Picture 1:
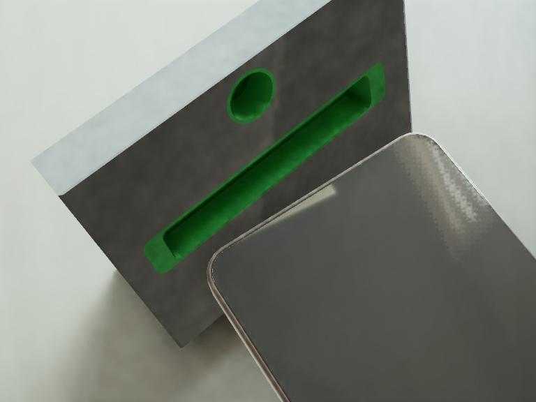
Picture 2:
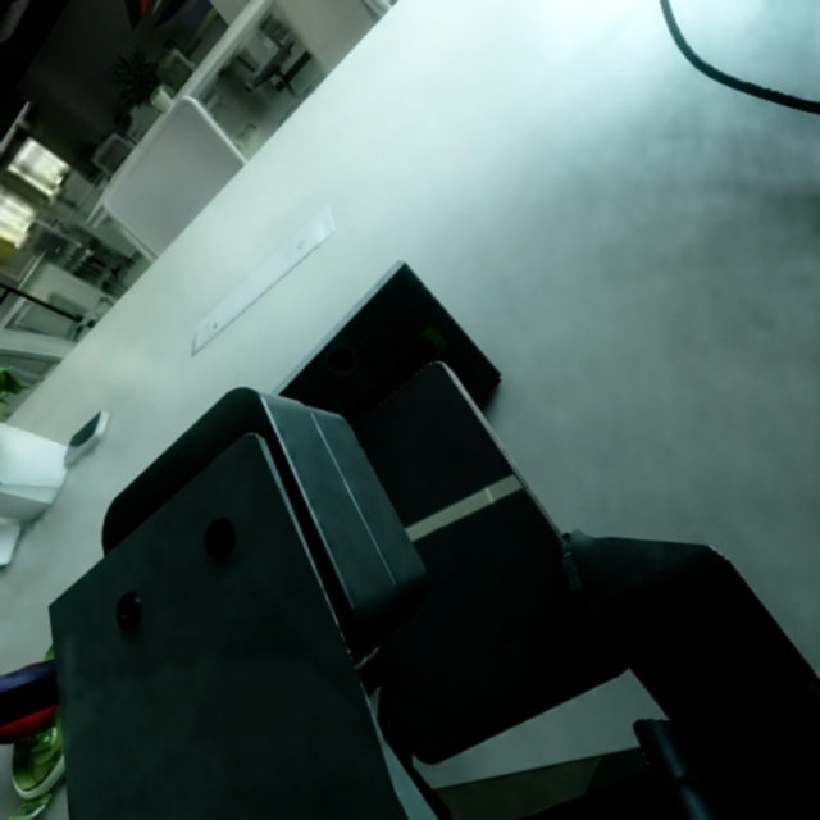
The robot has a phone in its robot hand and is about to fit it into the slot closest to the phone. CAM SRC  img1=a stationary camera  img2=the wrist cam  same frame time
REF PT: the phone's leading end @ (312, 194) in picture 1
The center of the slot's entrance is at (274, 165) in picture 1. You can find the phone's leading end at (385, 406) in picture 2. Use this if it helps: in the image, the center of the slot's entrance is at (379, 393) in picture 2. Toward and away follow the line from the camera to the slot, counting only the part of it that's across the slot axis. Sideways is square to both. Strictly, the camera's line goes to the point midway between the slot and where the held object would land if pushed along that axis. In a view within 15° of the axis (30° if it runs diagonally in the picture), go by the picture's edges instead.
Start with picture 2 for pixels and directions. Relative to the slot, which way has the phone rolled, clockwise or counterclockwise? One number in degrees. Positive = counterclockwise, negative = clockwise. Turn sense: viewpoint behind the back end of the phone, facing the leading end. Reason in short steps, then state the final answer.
Across its leading end, its midline runs from (336, 445) to (437, 364)
Matched to the slot, that would run from (337, 445) to (437, 363)
So it's rolled about 1° clockwise
=> -1
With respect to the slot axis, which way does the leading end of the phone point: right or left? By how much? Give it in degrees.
left, 1 degree
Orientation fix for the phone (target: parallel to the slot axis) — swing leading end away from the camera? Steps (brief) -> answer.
Leading end at (385, 406)
50 mm back along its center line: (417, 478)
If it were straight, that would be at (404, 453)
The difference has a component of 32.2 px away from the camera
At about 1.75 px/mm, that's 32.2 / 1.75 = 18.4 mm
Its back end leans asin(18.4 / 50) = 22° that way, so its leading end points towards the camera
=> yes
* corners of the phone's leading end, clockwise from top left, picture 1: (206, 254), (413, 126), (405, 142), (209, 265)
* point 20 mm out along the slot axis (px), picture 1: (315, 197)
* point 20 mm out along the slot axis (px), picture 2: (385, 407)
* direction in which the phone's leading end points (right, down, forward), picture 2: [-0.35, -0.69, 0.63]
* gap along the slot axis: 18.4 mm
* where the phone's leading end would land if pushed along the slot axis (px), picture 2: (379, 393)
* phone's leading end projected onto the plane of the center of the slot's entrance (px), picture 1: (275, 164)
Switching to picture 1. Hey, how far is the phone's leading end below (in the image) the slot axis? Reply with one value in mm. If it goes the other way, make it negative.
-0.2
